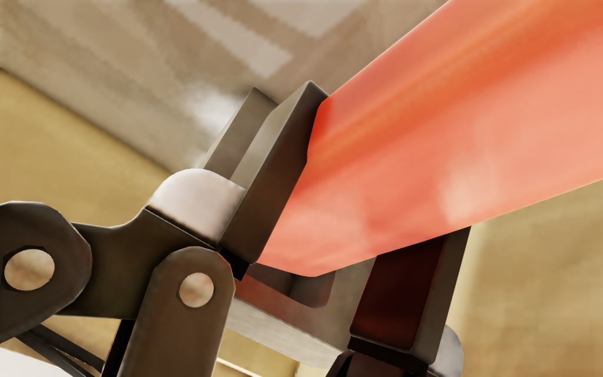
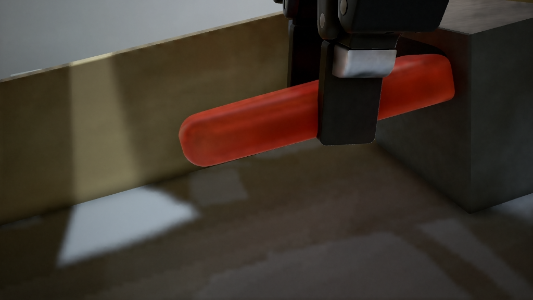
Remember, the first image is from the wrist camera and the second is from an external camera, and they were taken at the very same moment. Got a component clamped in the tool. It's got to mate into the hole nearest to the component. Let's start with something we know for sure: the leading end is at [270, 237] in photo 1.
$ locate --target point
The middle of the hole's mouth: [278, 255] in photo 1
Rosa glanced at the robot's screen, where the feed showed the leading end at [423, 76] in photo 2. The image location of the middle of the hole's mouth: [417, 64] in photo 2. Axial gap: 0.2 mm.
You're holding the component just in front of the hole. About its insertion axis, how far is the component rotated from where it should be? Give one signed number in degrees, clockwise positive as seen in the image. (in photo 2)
-13°
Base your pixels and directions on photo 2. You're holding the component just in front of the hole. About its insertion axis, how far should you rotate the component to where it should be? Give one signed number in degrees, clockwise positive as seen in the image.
+13°
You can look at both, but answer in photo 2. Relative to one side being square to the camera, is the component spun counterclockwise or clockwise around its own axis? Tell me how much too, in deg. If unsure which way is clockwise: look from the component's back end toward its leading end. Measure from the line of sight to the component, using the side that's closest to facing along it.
9 degrees clockwise
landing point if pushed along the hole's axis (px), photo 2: [424, 76]
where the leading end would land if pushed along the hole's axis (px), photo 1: [269, 237]
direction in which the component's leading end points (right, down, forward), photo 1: [-0.54, 0.37, 0.76]
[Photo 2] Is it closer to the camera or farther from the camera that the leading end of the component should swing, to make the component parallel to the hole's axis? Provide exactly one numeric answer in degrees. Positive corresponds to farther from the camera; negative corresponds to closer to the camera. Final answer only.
0
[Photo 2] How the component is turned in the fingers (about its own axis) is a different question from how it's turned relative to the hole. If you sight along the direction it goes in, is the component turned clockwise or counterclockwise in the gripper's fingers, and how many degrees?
Counterclockwise, 12 degrees
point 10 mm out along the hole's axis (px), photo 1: [294, 248]
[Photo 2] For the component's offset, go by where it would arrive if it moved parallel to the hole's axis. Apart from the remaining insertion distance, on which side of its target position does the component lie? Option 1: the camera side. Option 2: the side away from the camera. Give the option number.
1
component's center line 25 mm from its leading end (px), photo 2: [370, 91]
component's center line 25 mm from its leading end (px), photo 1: [312, 214]
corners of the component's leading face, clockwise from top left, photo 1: [215, 189], [325, 230], [321, 282], [199, 246]
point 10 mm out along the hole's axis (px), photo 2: [396, 70]
